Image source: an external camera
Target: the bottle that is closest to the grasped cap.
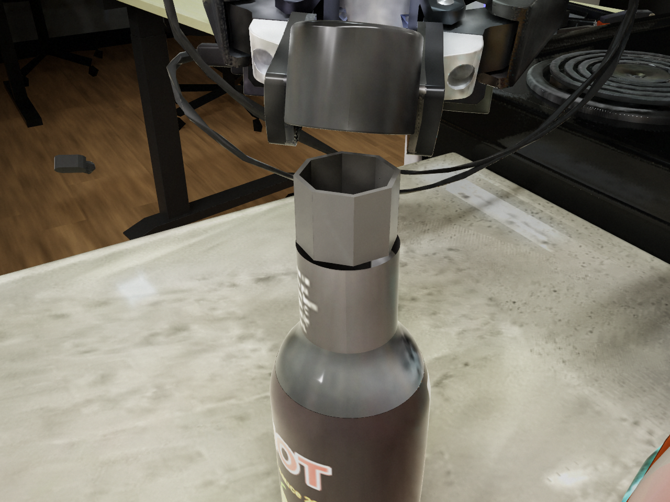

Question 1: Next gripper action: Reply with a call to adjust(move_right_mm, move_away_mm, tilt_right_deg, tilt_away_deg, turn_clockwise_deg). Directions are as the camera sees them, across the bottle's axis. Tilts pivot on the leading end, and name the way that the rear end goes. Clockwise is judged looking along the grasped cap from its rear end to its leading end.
adjust(-0.4, 0.0, -5, -18, 0)

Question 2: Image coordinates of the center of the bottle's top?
(347, 172)

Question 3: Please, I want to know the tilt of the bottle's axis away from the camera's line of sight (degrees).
65

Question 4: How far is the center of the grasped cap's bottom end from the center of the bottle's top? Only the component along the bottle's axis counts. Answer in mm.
12.2 mm

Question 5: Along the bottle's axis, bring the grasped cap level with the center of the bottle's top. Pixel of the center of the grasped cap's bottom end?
(348, 172)

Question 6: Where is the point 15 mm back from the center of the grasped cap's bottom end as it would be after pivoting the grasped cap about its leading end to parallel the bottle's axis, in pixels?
(349, 70)

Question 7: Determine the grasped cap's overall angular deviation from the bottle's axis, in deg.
19
